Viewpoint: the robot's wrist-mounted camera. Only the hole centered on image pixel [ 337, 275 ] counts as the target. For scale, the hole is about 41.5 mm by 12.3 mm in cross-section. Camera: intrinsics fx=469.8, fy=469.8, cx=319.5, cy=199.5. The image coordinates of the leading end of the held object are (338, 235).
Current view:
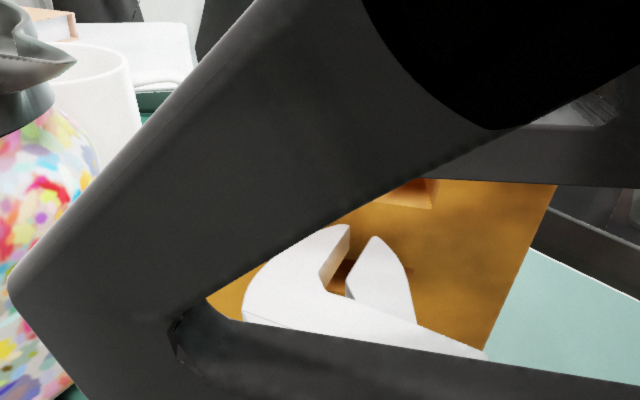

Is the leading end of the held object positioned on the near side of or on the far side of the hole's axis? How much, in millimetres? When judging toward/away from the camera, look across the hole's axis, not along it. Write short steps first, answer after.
Leading end at (338, 235), hole at (337, 275)
Gap along the axis ≈ 2.4 mm
Pushed straight in, it lands at (338, 230)
Its miss has a component of 44.6 px to the near side
Scale that way ≈ 2.91 px/mm
Offset = 44.6 / 2.91 = 15.3 mm
So: Near side, 15.3 mm
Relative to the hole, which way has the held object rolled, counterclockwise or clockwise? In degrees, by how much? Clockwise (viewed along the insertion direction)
Counterclockwise, 8 degrees
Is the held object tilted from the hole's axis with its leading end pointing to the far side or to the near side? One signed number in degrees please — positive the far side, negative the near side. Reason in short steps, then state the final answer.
If it were straight, the held object would be seen about 35° from end-on
It's seen about 48° from end-on
Its rear end leans 48 - 35 = 13° to the far side, so its leading end points to the near side
So: -13
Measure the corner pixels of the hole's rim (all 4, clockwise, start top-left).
(266, 247), (414, 268), (404, 301), (263, 281)
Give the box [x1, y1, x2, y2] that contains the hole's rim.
[263, 247, 414, 301]
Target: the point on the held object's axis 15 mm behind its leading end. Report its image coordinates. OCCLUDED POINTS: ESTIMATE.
(336, 282)
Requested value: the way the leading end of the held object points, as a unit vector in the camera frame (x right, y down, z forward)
[0.05, -0.69, 0.72]
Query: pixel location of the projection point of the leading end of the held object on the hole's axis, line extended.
(337, 280)
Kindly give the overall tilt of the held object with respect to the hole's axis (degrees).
13 degrees
